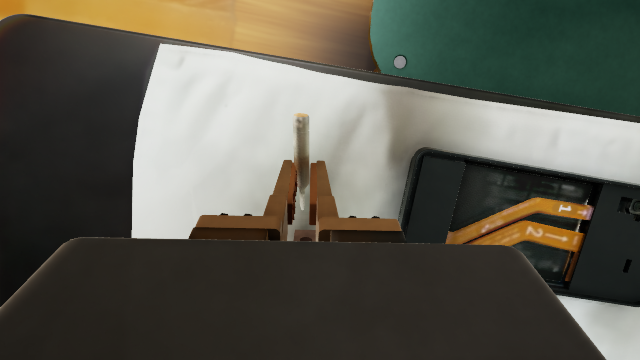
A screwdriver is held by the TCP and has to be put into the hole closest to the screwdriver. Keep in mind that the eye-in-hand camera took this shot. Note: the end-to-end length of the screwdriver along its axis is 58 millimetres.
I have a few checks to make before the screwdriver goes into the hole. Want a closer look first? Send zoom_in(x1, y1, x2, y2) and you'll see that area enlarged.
zoom_in(240, 160, 350, 270)
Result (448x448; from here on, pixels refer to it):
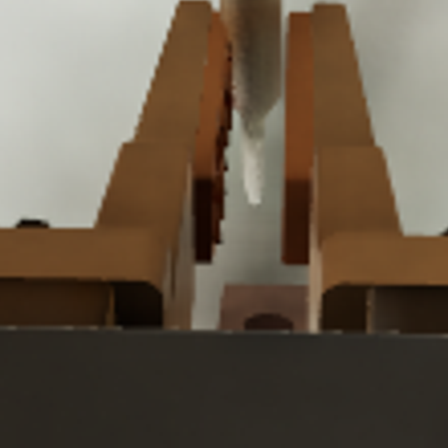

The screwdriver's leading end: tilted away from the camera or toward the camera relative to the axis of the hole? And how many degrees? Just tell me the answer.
away, 2°

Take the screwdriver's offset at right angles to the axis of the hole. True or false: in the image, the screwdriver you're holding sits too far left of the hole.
True

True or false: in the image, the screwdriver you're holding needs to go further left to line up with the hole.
False
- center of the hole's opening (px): [268, 325]
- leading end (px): [254, 203]
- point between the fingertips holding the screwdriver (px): [261, 49]
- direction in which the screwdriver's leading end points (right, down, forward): [-0.02, 0.80, 0.60]
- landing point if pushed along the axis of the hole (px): [256, 325]
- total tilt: 2°
